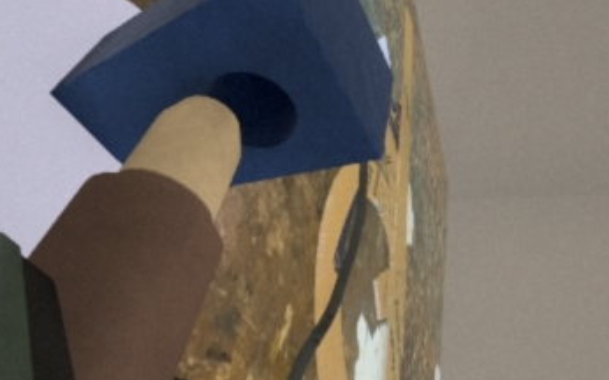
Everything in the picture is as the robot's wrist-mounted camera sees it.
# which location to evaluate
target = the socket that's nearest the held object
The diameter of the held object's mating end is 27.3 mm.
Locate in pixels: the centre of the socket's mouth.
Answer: [249, 113]

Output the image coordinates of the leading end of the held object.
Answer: [209, 119]

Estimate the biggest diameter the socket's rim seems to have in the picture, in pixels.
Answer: 98 px

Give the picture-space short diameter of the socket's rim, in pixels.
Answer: 71 px

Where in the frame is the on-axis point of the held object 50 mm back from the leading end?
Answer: [118, 285]

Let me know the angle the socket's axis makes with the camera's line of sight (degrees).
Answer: 45 degrees

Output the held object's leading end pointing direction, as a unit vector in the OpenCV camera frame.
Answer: [0.35, -0.73, 0.59]

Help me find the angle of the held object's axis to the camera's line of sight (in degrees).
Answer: 49 degrees

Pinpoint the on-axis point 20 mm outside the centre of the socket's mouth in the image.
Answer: [226, 162]

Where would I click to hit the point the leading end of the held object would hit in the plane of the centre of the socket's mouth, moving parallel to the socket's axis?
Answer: [222, 96]

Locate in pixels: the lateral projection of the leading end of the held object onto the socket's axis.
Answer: [237, 137]

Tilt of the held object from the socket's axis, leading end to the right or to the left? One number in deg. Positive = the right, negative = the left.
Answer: 0

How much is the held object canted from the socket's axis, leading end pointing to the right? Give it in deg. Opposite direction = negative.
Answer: 0

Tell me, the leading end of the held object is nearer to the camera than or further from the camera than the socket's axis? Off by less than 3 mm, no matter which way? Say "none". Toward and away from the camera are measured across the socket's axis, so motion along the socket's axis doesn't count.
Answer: none

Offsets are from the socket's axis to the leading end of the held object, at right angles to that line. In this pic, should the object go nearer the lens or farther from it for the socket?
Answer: Farther
